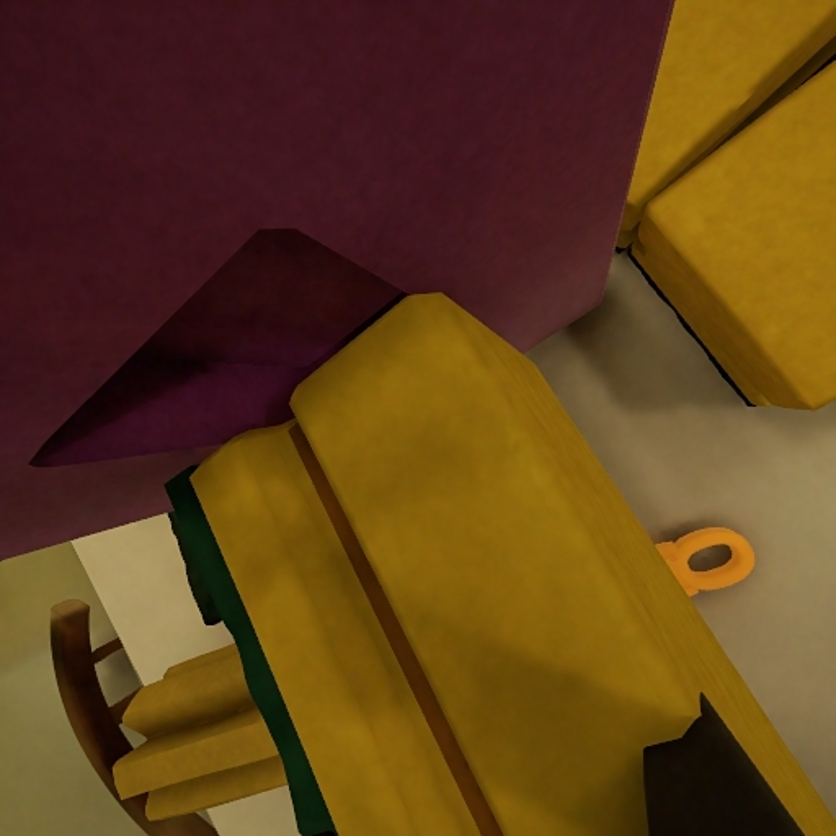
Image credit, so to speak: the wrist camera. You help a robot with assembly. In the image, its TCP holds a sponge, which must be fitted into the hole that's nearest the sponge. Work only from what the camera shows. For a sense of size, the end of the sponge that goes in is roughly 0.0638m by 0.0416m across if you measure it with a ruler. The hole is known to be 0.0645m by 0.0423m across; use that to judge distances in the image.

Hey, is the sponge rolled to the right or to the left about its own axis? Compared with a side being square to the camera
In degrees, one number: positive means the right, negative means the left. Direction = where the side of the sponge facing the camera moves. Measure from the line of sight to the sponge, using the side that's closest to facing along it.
-22
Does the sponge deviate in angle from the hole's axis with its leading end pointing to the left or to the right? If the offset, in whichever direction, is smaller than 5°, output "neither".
neither
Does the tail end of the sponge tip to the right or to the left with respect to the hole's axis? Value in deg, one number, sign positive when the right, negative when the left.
-1
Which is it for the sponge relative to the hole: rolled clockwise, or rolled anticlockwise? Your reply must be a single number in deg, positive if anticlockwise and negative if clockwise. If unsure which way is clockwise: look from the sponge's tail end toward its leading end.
1
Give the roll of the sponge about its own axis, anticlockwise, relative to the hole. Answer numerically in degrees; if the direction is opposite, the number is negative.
1
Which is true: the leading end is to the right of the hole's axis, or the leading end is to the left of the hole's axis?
right
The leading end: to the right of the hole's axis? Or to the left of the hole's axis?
right
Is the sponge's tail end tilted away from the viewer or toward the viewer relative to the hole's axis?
toward
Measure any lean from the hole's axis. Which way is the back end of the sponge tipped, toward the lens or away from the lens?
Toward the lens
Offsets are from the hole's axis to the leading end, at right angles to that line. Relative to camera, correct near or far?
Near
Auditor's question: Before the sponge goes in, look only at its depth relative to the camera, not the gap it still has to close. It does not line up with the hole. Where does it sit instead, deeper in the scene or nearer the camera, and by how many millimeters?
Deeper in the scene, 3.5 mm
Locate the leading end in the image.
(399, 401)
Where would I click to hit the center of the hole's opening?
(320, 379)
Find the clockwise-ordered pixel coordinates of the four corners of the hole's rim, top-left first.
(269, 213), (473, 331), (335, 428), (14, 473)
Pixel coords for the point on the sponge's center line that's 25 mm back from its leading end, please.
(472, 533)
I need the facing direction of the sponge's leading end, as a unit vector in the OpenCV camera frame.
[-0.48, -0.85, 0.22]
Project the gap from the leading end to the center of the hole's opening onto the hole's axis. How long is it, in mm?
9.1 mm
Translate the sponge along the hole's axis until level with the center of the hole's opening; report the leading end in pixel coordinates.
(373, 357)
